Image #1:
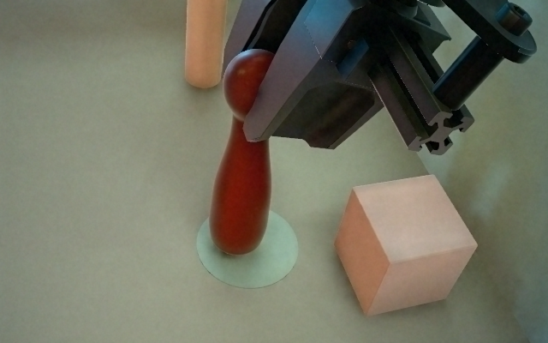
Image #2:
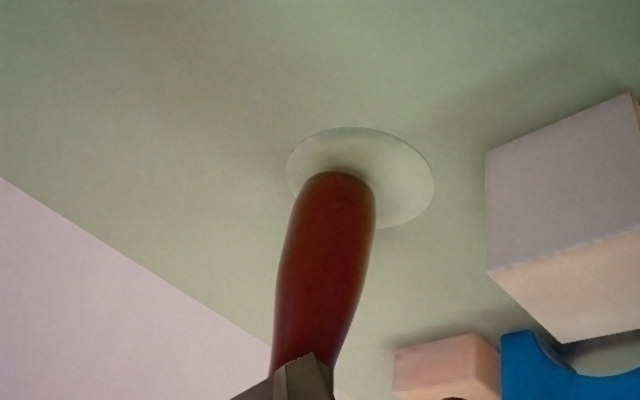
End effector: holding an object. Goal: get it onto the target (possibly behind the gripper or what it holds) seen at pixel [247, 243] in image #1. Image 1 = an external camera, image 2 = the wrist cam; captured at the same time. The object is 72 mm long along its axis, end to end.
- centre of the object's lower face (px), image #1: (236, 235)
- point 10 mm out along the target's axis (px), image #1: (251, 225)
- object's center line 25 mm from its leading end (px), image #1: (243, 183)
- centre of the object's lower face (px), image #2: (338, 195)
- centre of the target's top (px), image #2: (358, 184)
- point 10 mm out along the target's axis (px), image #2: (352, 218)
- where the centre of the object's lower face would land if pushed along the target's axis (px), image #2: (340, 185)
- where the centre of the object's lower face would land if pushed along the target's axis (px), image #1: (235, 241)
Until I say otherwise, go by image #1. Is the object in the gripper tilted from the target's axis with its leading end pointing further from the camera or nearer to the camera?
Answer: nearer
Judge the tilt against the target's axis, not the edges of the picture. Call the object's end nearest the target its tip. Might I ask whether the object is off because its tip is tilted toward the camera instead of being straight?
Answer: Yes
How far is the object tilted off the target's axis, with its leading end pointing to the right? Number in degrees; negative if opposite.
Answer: 0
